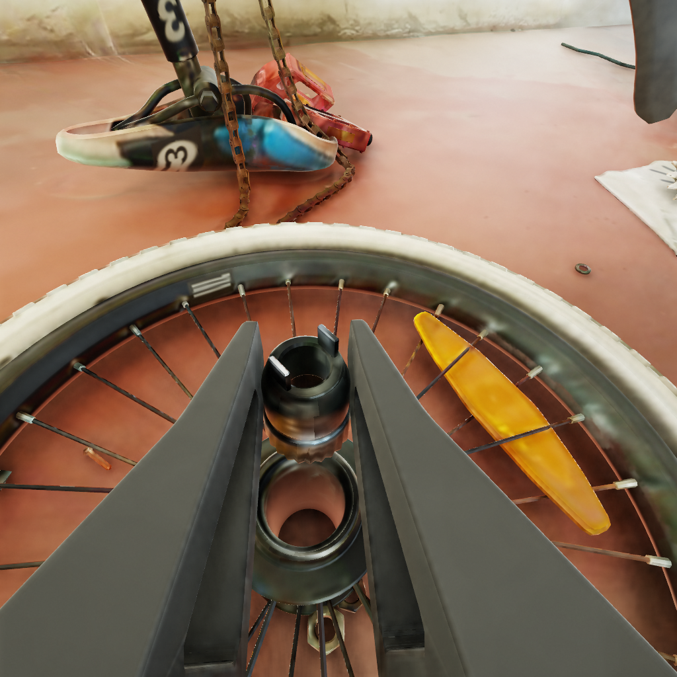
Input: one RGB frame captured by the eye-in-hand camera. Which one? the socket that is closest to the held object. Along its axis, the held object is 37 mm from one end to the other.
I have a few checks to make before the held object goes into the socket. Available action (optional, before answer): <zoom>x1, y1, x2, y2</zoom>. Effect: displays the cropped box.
<zoom>160, 320, 450, 610</zoom>
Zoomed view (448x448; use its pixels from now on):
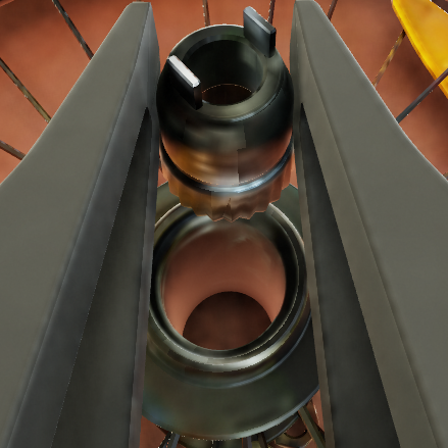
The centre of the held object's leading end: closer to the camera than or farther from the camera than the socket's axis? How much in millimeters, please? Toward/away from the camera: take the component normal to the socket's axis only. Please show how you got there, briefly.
Bottom at (229, 164), socket at (222, 271)
Gap along the axis ≈ 33.5 mm
Pushed straight in, it lands at (232, 231)
Its miss has a component of 38.6 px farther from the camera
Scale that way ≈ 4.51 px/mm
Offset = 38.6 / 4.51 = 8.6 mm
Answer: 8.6 mm farther
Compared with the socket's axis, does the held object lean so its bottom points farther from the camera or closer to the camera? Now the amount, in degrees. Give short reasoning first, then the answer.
If it were straight, the held object would be seen about 26° from end-on
It's seen about 26° from end-on
Its back end leans 26 - 26 = 0°
Answer: 0°
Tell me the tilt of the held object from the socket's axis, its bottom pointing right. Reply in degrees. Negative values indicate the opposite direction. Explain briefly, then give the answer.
Bottom at (229, 164)
30 mm back along its center line: (224, 72)
If it were straight, that would be at (225, 70)
The difference has a component of 1.9 px left
At about 6.89 px/mm, that's 1.9 / 6.89 = 0.3 mm
Its back end leans asin(0.3 / 30) = 1° that way, so its bottom points right
Answer: 1
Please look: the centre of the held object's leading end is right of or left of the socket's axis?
Right
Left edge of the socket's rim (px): (142, 279)
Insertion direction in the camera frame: [-0.04, 0.63, 0.77]
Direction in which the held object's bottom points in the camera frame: [-0.03, 0.63, 0.78]
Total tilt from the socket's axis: 1°
